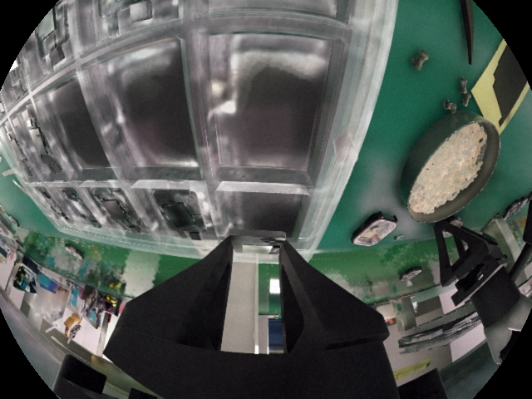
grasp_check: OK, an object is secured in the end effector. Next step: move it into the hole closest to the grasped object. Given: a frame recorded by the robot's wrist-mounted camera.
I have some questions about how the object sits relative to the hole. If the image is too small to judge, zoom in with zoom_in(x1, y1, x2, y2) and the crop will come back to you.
zoom_in(140, 130, 330, 320)
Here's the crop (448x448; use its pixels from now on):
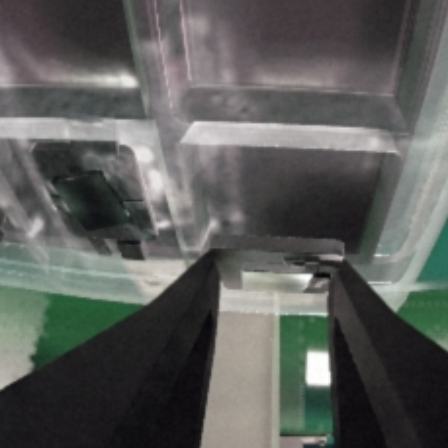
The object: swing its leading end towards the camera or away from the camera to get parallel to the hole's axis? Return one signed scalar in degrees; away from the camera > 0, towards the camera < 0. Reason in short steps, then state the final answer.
If it were straight, the object would be seen about 59° from end-on
It's seen about 73° from end-on
Its rear end leans 73 - 59 = 14° away from the camera, so its leading end points towards the camera
Final answer: +14
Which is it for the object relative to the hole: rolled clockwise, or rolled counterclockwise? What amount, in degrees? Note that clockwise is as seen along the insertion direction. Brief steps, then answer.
Across its leading end, its midline runs from [217, 259] to [334, 264]
Matched to the hole, that would run from [217, 258] to [334, 264]
So it's rolled about 0°
Final answer: 0°
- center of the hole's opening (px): [287, 239]
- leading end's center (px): [276, 262]
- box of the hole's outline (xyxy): [180, 144, 404, 298]
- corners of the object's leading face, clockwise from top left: [207, 232], [345, 239], [326, 283], [225, 278]
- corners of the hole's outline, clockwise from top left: [180, 144], [404, 154], [356, 298], [209, 293]
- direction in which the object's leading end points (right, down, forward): [0.03, -0.88, 0.48]
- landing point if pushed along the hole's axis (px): [276, 243]
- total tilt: 14°
